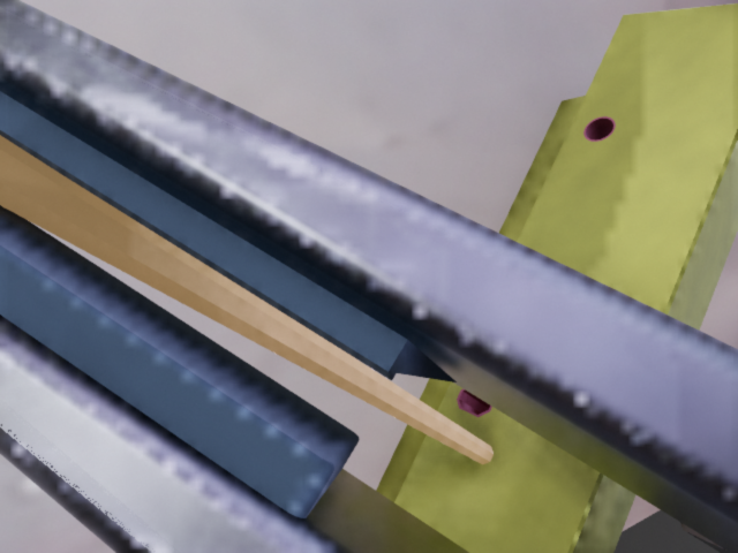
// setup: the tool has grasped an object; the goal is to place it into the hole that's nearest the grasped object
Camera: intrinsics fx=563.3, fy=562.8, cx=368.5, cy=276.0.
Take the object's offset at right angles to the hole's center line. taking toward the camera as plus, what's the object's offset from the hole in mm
+9.0 mm
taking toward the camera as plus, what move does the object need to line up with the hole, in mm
-9.0 mm
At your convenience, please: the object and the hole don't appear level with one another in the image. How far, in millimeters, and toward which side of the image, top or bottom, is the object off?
Toward the bottom, 9.8 mm
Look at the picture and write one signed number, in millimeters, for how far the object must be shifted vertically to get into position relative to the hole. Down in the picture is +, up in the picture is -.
-9.8 mm
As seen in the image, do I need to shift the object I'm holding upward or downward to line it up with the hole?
upward
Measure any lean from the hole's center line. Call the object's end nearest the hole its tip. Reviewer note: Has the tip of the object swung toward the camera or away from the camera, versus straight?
The tip has swung 3.0° toward the camera.
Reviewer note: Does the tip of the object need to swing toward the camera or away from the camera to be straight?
The tip needs to swing 3.0° away from the camera.
